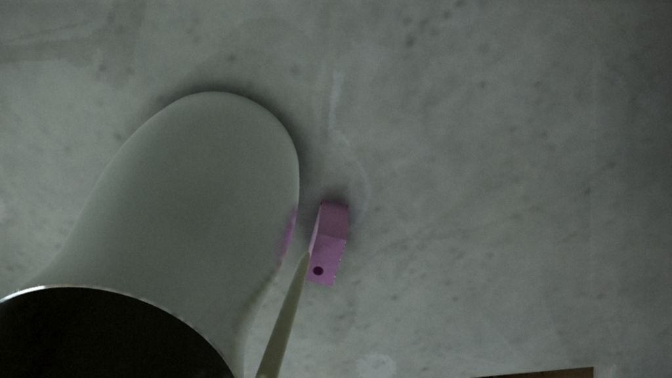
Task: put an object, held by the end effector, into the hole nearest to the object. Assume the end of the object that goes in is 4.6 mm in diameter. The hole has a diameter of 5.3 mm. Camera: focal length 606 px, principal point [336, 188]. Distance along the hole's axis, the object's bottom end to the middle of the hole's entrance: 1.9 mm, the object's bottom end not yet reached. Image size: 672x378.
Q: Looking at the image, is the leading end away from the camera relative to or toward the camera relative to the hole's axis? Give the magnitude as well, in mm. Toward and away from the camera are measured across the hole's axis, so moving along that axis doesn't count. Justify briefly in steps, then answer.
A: Leading end at [307, 253], hole at [318, 270]
Gap along the axis ≈ 1.9 mm
Pushed straight in, it lands at [307, 251]
Its miss has a component of 17.8 px toward the camera
Scale that way ≈ 1.68 px/mm
Offset = 17.8 / 1.68 = 10.6 mm
Final answer: Toward, 10.6 mm
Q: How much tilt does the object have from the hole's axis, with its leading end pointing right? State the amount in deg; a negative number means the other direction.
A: 2
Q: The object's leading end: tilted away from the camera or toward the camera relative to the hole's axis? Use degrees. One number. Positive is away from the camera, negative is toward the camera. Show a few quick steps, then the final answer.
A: If it were straight, the object would be seen about 34° from end-on
It's seen about 17° from end-on
Its rear end leans 34 - 17 = 17° toward the camera, so its leading end points away from the camera
Final answer: 17
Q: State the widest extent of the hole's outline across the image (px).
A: 11 px
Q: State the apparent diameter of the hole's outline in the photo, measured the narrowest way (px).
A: 9 px
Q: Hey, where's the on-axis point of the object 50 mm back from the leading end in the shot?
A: [295, 288]
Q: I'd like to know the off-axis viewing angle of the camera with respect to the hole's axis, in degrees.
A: 36°
